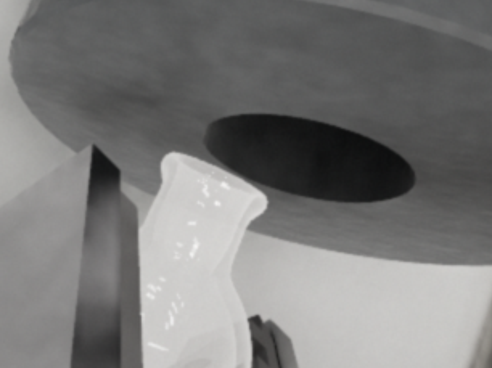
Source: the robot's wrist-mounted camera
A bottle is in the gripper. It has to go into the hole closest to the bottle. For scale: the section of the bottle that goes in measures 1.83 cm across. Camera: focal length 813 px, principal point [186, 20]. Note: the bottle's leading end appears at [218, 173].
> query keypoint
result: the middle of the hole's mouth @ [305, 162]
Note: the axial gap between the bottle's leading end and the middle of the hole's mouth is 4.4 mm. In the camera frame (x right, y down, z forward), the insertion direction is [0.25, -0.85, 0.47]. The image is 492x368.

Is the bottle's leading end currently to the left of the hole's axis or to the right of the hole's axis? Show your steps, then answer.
Leading end at [218, 173], hole at [305, 162]
Gap along the axis ≈ 4.4 mm
Pushed straight in, it lands at [229, 128]
Its miss has a component of 81.5 px left
Scale that way ≈ 10.9 px/mm
Offset = 81.5 / 10.9 = 7.5 mm
Answer: Left
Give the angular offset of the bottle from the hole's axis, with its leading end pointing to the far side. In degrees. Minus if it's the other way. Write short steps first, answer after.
If it were straight, the bottle would be seen about 72° from end-on
It's seen about 83° from end-on
Its rear end leans 83 - 72 = 11° to the far side, so its leading end points to the near side
Answer: -11
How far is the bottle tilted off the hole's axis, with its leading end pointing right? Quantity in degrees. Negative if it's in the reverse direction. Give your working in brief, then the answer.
Leading end at [218, 173]
10 mm back along its center line: [170, 281]
If it were straight, that would be at [189, 286]
The difference has a component of 20.9 px left
At about 11.89 px/mm, that's 20.9 / 11.89 = 1.8 mm
Its rear end leans asin(1.8 / 10) = 10° that way, so its leading end points right
Answer: 10
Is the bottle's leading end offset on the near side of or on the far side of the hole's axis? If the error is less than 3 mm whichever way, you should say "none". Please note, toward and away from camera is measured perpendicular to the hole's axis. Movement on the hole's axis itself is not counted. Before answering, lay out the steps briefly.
Leading end at [218, 173], hole at [305, 162]
Gap along the axis ≈ 4.4 mm
Pushed straight in, it lands at [229, 128]
Its miss has a component of 14.3 px to the near side
Scale that way ≈ 3.88 px/mm
Offset = 14.3 / 3.88 = 3.7 mm
Answer: Near side
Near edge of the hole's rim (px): [320, 121]
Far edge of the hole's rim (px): [294, 194]
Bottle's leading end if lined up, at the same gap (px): [296, 206]
